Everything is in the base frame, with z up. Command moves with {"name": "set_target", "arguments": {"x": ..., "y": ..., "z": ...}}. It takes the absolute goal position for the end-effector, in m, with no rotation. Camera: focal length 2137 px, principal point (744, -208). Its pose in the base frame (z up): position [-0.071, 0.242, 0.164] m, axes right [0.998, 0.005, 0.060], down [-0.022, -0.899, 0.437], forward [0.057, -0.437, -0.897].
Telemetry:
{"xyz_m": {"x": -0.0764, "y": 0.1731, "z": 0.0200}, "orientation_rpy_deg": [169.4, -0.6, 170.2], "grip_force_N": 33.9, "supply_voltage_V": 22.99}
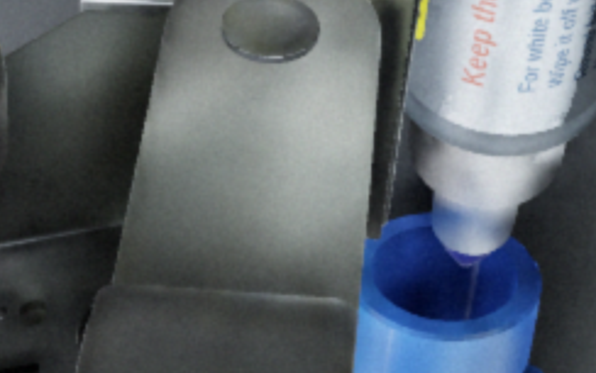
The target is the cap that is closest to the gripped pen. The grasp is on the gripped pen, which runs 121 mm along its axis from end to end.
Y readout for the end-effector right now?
0.1731 m
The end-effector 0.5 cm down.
{"name": "set_target", "arguments": {"x": -0.0764, "y": 0.1731, "z": 0.0150}}
